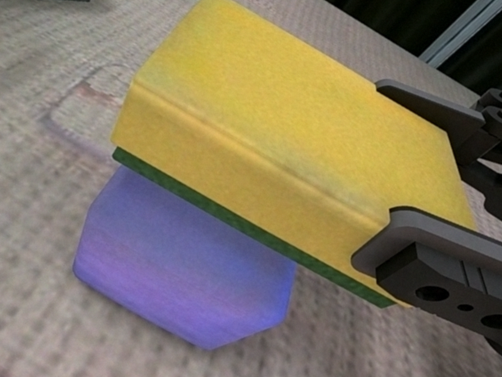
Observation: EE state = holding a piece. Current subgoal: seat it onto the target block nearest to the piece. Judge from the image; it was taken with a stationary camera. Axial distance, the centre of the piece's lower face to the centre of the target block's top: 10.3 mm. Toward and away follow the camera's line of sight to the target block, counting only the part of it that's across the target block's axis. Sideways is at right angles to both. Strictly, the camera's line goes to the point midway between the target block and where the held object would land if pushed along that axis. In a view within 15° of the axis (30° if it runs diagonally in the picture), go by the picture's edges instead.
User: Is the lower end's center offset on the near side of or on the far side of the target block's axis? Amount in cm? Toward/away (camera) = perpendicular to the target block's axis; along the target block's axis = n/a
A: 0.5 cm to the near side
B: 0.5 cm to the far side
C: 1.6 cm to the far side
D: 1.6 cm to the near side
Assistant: C
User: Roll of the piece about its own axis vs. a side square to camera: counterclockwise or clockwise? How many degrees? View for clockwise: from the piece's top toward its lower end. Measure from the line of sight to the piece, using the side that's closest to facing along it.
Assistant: Counterclockwise, 17 degrees
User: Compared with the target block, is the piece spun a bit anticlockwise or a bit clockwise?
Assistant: anticlockwise
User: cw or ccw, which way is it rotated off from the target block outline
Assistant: ccw
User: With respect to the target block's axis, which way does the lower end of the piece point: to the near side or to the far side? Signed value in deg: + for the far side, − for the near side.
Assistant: +1
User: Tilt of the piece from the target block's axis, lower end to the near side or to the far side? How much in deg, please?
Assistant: Far side, 1 degree
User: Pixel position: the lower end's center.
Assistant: [266, 166]
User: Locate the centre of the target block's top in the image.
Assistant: [219, 193]
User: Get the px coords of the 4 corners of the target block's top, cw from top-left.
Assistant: [174, 100], [310, 182], [285, 327], [86, 209]
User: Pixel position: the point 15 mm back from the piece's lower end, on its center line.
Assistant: [292, 139]
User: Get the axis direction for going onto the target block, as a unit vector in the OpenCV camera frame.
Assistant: [-0.34, 0.56, 0.75]
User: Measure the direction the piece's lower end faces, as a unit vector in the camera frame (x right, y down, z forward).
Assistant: [-0.34, 0.54, 0.76]
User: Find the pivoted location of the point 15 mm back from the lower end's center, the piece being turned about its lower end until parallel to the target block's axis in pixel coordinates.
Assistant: [291, 138]
